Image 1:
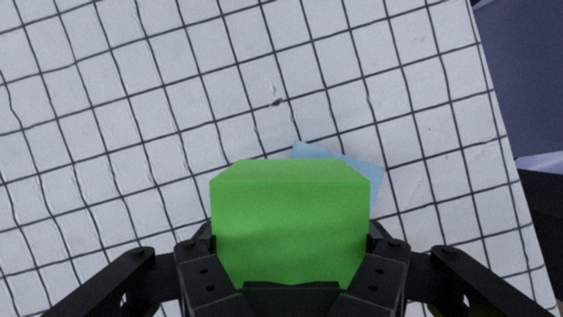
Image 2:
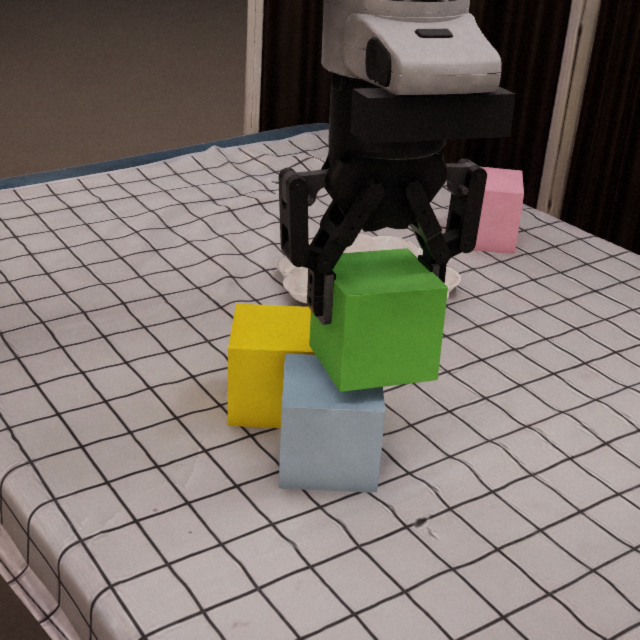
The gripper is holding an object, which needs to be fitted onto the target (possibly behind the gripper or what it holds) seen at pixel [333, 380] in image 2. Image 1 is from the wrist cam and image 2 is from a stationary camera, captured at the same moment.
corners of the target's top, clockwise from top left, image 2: [284, 352], [380, 357], [385, 411], [280, 406]
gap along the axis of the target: 8.6 mm
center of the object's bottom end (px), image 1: [289, 206]
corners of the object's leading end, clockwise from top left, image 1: [238, 159], [339, 157], [338, 251], [242, 251]
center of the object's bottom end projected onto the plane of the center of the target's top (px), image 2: [370, 373]
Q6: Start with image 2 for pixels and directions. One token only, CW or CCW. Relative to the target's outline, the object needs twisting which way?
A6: CW
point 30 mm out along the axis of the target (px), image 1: [335, 209]
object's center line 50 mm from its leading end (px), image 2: [376, 298]
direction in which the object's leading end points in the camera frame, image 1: [0.03, -0.13, 0.99]
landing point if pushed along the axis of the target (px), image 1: [289, 203]
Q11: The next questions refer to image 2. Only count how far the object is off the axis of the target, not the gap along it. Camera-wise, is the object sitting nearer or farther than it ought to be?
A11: farther
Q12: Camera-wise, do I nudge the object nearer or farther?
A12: nearer
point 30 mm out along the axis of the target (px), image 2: [335, 343]
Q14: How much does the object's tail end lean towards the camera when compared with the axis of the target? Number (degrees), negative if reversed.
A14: -3.1
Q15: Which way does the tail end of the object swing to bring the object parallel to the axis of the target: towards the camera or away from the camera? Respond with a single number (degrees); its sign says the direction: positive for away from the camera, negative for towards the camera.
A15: -3.1
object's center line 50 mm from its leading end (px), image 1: [289, 235]
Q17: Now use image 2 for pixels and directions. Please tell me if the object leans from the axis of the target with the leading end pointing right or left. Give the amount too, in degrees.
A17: right, 0.2°
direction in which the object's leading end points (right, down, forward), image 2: [-0.05, 0.90, 0.43]
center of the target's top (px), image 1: [327, 198]
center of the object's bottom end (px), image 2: [371, 362]
